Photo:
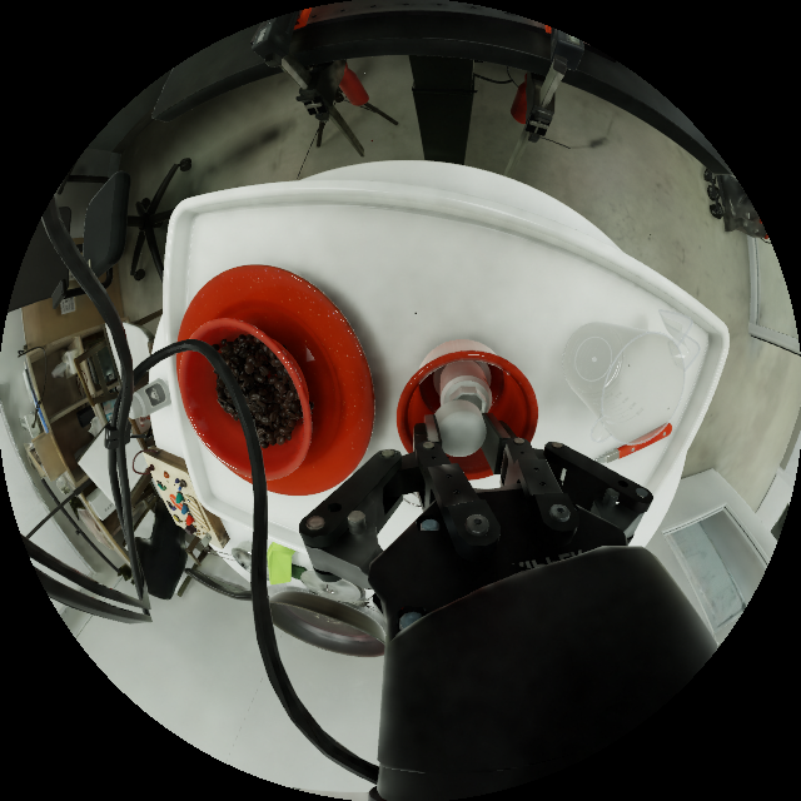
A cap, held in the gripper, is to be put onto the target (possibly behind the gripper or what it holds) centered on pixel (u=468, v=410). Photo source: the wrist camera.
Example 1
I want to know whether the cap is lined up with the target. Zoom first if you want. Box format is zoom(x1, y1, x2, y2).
zoom(400, 360, 530, 490)
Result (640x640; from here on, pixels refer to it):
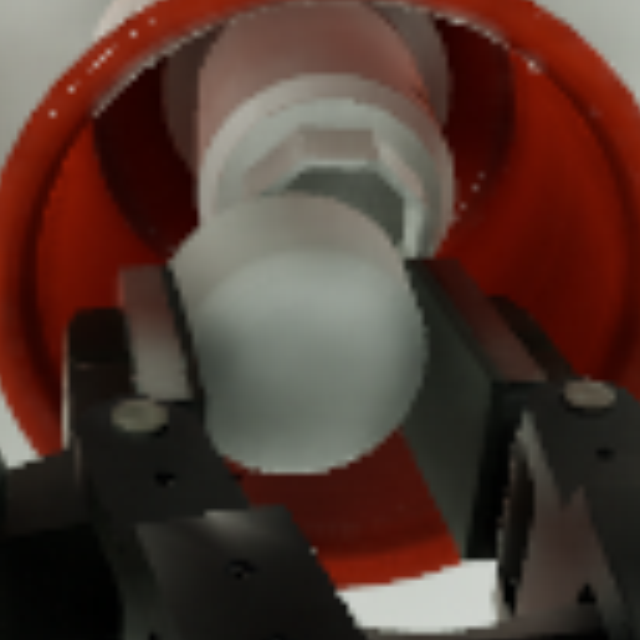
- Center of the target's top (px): [338, 245]
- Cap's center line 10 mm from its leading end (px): [297, 351]
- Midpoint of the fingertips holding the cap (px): [279, 334]
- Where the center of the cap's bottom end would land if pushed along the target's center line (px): [279, 265]
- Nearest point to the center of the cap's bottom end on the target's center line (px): [346, 292]
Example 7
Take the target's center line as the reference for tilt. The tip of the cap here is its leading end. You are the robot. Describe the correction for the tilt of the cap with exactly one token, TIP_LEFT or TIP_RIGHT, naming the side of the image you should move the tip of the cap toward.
TIP_RIGHT
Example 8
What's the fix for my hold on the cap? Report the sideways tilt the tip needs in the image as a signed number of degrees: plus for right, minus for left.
8°
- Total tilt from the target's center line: 8°
